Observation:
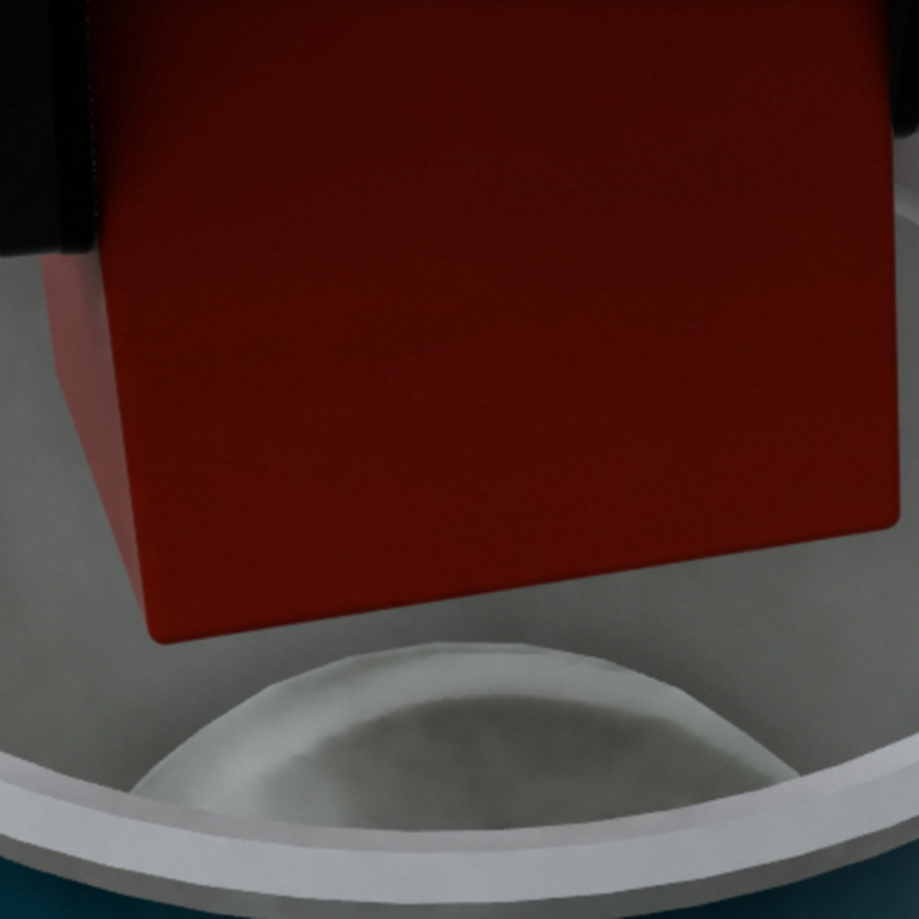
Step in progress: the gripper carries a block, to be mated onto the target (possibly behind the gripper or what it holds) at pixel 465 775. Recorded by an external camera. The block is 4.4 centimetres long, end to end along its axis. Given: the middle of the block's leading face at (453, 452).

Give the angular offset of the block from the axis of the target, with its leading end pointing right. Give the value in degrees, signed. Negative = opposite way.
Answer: 3

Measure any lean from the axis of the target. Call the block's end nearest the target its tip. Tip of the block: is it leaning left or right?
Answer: Right.
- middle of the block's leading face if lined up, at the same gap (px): (457, 468)
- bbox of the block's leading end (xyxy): [55, 287, 906, 653]
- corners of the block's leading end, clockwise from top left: (55, 381), (699, 287), (906, 532), (152, 653)

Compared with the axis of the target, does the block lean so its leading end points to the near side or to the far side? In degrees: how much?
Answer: near side, 17°

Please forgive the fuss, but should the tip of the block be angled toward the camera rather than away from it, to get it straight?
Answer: No
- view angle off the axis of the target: 46°
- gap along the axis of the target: 26.2 mm
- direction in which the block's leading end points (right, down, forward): [0.06, 0.88, 0.48]

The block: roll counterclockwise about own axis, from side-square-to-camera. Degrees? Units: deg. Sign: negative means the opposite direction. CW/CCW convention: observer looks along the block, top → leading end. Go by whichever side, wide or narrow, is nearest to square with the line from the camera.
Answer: 11
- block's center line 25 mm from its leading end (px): (420, 54)

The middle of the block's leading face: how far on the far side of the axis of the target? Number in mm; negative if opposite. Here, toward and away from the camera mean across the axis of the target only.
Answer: 1.6

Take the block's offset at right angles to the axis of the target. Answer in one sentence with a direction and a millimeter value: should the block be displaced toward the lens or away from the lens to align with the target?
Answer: It should be displaced 1.6 mm toward the lens.

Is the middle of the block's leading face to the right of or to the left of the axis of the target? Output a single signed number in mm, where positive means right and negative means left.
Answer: -0.2
